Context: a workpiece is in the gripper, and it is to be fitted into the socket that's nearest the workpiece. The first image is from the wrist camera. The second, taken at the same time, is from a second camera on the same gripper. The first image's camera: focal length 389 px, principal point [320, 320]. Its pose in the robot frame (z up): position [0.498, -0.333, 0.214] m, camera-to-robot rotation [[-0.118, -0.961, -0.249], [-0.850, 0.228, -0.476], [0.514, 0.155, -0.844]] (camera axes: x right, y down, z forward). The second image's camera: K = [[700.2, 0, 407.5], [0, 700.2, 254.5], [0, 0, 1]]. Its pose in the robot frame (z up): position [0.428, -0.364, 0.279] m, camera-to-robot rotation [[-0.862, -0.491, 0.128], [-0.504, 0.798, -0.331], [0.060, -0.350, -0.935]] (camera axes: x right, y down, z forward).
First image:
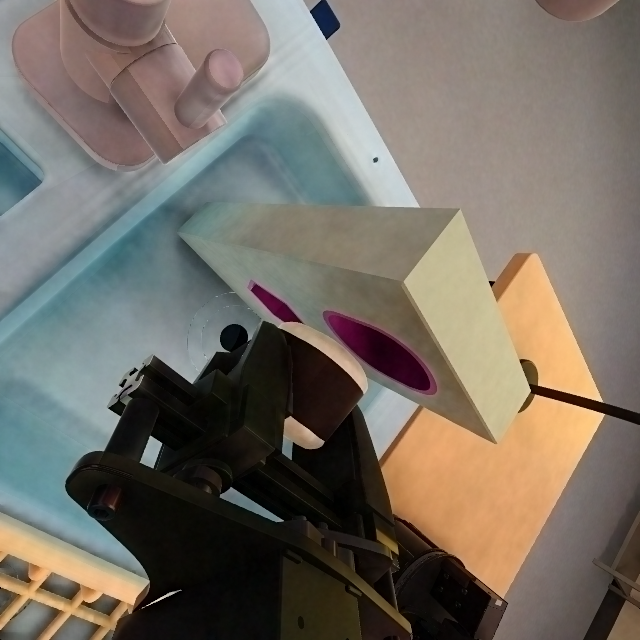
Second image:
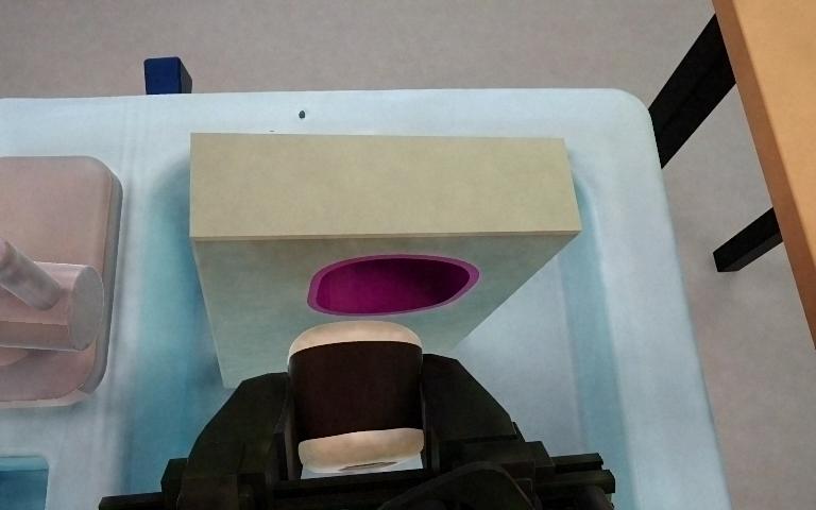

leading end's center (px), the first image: [331, 346]
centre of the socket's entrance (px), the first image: [378, 353]
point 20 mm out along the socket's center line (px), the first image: [344, 398]
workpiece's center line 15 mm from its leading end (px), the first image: [305, 380]
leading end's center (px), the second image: [349, 333]
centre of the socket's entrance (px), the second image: [389, 288]
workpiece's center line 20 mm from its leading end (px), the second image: [356, 410]
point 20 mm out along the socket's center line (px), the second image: [397, 366]
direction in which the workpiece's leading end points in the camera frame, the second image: [-0.11, -0.93, 0.34]
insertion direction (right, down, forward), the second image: [-0.10, -0.93, 0.34]
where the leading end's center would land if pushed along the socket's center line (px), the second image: [347, 302]
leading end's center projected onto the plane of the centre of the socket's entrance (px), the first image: [345, 328]
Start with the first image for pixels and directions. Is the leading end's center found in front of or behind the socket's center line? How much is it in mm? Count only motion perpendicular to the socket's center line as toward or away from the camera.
1.2 mm behind
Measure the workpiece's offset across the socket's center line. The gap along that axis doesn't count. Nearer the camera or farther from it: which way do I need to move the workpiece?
Nearer the camera.
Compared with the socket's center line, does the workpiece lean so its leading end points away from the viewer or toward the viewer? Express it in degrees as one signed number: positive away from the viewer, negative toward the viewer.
0
